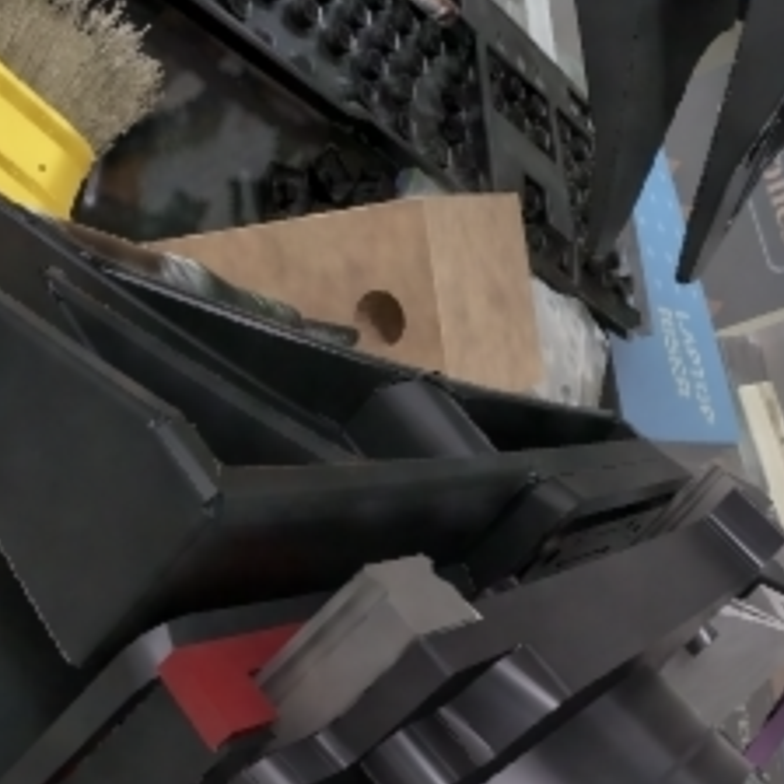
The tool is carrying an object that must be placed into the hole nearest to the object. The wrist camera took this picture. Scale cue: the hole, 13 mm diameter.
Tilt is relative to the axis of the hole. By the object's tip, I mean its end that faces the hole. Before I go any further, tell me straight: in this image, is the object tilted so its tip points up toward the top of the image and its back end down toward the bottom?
No
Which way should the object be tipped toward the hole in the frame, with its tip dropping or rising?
rising
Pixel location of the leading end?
[350, 336]
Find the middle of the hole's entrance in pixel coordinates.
[379, 319]
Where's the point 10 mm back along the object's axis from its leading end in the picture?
[323, 333]
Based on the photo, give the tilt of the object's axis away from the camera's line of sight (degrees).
33
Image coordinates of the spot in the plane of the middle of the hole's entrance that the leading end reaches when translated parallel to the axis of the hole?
[381, 330]
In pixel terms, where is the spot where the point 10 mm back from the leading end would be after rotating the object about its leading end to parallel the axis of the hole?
[322, 342]
